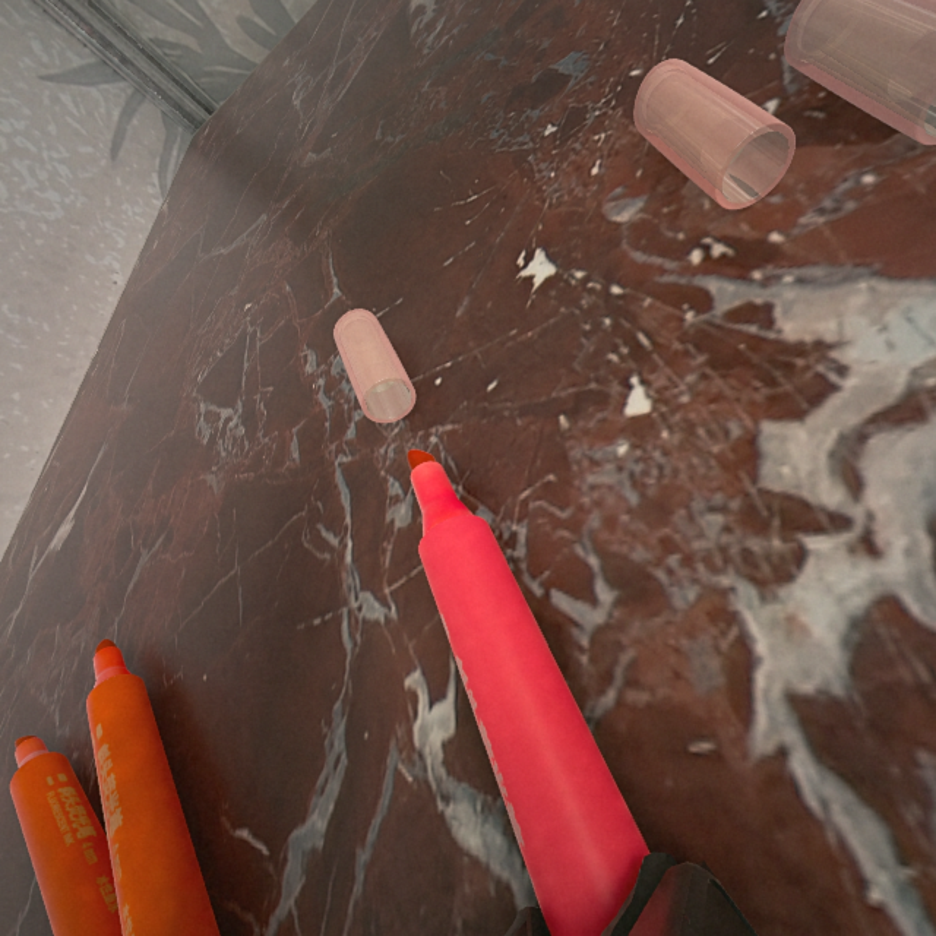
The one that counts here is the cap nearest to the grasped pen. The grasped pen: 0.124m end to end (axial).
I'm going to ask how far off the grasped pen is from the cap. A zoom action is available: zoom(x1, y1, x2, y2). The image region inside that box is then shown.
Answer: zoom(290, 350, 490, 550)
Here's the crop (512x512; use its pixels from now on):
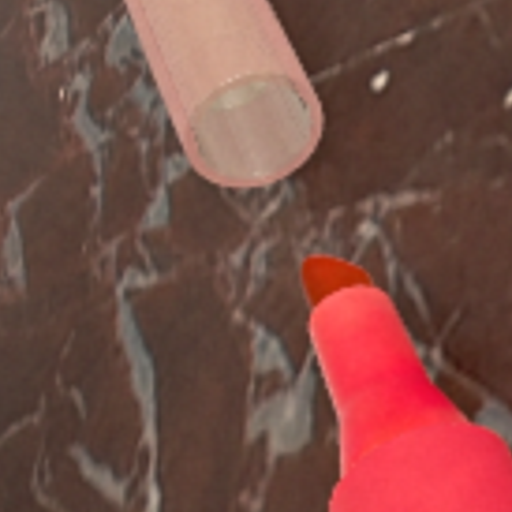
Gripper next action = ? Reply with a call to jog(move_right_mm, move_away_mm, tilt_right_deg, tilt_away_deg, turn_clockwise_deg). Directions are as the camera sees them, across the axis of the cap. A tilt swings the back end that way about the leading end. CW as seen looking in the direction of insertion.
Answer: jog(-1.1, -1.1, 2, 2, 0)
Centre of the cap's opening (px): (255, 132)
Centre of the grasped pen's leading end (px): (328, 265)
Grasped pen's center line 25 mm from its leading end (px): (415, 474)
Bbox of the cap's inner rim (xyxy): [199, 85, 309, 177]
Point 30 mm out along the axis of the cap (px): (350, 343)
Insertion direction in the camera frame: [-0.37, -0.68, 0.63]
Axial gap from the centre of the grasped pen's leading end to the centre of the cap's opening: 19.6 mm
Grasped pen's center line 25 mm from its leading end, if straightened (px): (426, 476)
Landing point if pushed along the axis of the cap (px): (269, 136)
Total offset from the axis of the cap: 1.6 mm
